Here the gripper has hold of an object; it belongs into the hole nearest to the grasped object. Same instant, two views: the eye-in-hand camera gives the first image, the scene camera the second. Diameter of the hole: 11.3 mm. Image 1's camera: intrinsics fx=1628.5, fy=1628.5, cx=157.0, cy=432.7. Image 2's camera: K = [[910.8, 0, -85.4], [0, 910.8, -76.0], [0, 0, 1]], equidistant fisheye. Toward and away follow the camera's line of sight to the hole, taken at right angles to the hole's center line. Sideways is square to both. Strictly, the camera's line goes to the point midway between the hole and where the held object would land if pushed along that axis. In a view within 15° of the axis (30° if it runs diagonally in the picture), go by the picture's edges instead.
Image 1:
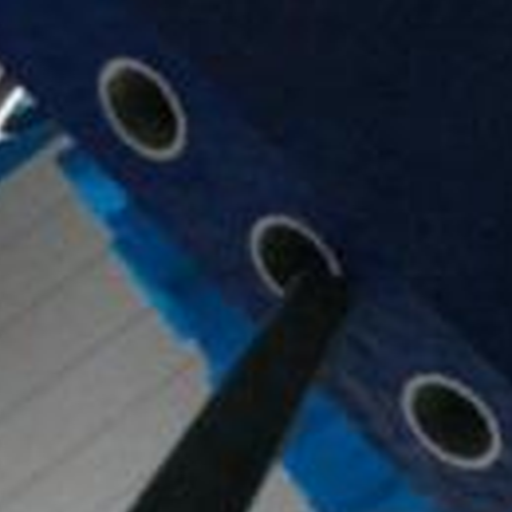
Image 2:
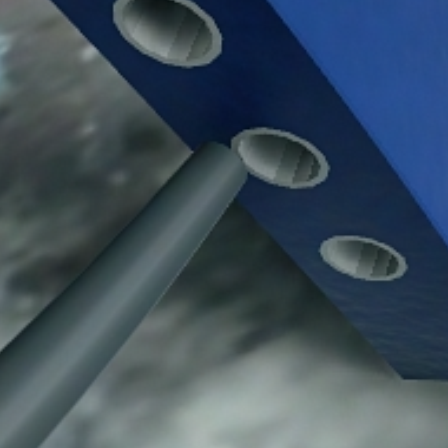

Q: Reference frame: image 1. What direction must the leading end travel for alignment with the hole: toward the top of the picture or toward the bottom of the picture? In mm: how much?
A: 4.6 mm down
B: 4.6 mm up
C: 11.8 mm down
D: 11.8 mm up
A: B
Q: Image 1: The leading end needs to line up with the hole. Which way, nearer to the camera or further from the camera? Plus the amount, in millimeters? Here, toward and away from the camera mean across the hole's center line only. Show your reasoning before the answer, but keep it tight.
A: Image 1: leading end at (322, 293), hole at (295, 264)
Image 2: leading end at (222, 162), hole at (279, 159)
Let g be the gap along the axis, d the offset away from image 1's camera, and s the offset downward in image 1
s ≈ 4.6 mm
In image 1 it looks -0.2 mm out along the axis: 0.8 g + 0.6 d - 0.01 s = -0.2
In image 2 it looks 2.7 mm out along the axis: 0.86 g - 0.3 d - 0.4 s = 2.7
Solving: g = 3.5 mm, d = -5.0 mm
=> 5.0 mm further
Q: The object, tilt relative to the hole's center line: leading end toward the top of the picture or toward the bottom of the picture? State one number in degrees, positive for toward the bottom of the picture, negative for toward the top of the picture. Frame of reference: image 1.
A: -11
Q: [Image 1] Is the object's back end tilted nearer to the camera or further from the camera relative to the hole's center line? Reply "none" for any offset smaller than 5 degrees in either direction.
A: Nearer
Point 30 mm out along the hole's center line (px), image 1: (130, 411)
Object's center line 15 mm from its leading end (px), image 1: (271, 377)
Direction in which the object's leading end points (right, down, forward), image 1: [0.43, -0.66, 0.61]
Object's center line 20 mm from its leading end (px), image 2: (128, 277)
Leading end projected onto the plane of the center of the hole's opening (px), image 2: (231, 140)
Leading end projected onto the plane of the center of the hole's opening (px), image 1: (341, 276)
